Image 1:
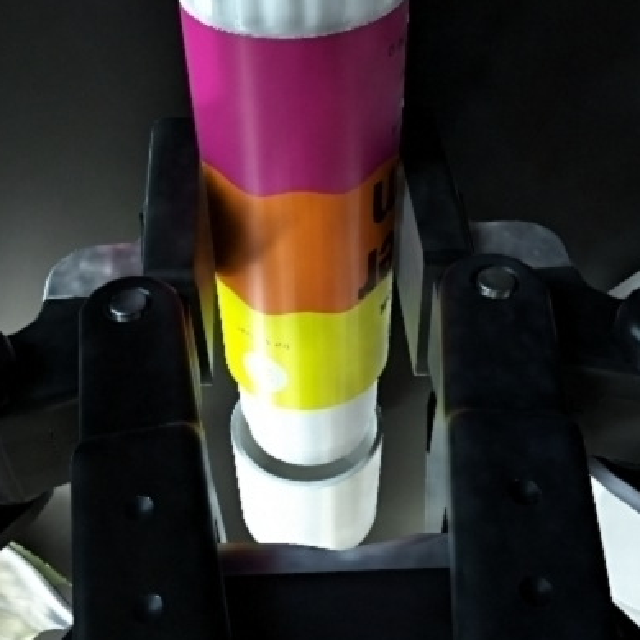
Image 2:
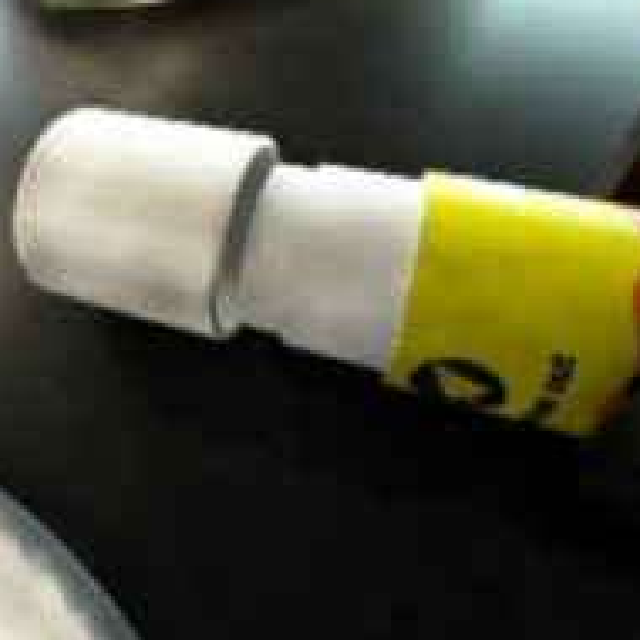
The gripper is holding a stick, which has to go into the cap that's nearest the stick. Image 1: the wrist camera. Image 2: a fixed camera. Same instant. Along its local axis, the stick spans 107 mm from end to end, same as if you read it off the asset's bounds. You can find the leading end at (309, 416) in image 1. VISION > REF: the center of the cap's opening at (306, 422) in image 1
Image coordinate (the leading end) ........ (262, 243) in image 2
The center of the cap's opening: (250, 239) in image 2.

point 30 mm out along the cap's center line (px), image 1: (303, 317)
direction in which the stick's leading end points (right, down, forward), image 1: [0.05, 0.72, 0.70]
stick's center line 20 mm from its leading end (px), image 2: (400, 274)
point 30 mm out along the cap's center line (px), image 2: (460, 285)
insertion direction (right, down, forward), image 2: [-0.95, -0.20, 0.24]
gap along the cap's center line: 2.0 mm
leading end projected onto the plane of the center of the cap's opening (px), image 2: (249, 240)
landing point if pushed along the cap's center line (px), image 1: (309, 422)
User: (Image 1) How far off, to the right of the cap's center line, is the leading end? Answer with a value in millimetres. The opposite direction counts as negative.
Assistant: +0.5
